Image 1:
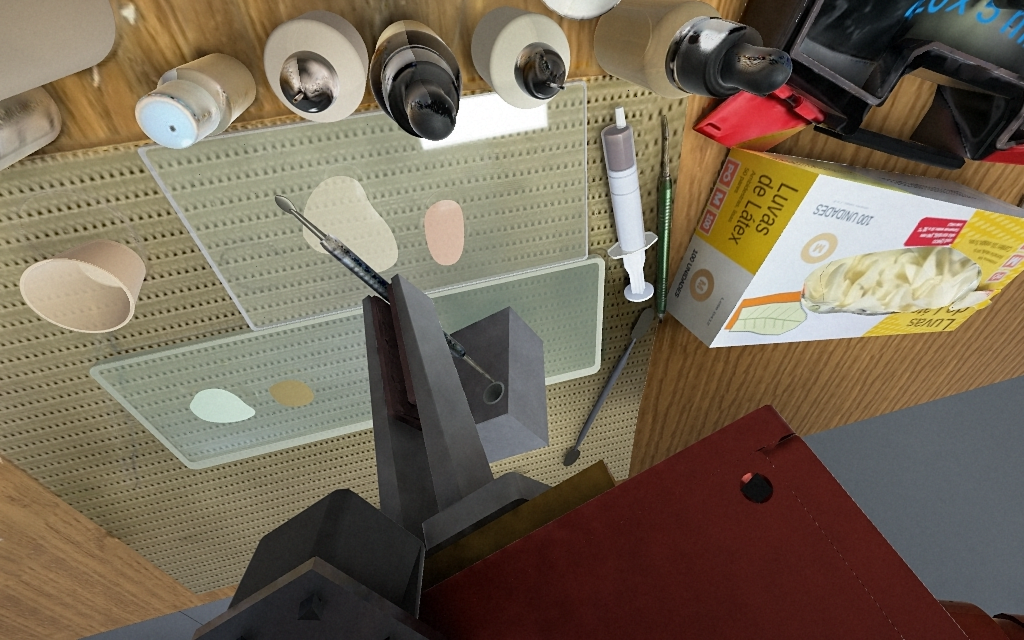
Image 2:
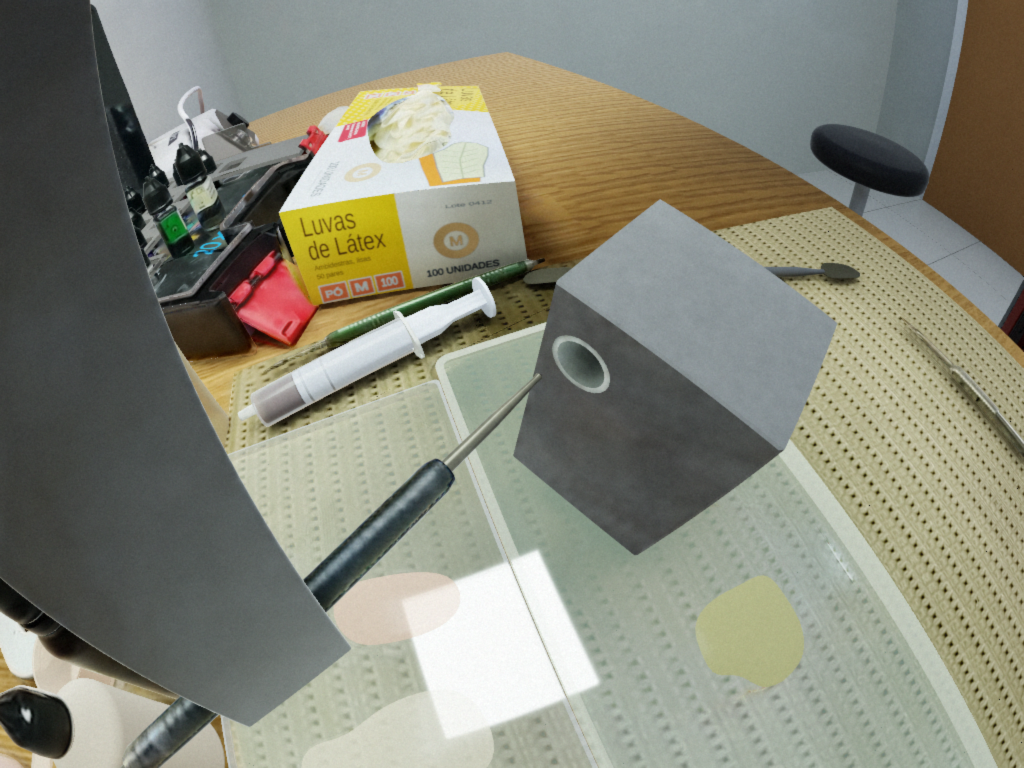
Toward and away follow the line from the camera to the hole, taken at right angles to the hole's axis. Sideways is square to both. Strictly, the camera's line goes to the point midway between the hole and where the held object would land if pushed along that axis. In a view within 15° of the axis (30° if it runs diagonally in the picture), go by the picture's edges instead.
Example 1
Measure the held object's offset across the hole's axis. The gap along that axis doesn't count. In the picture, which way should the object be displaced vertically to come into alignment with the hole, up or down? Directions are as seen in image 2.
Down
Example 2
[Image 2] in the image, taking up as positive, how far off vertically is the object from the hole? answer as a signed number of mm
+3.7 mm
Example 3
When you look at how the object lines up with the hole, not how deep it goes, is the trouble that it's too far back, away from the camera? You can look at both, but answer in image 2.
Yes
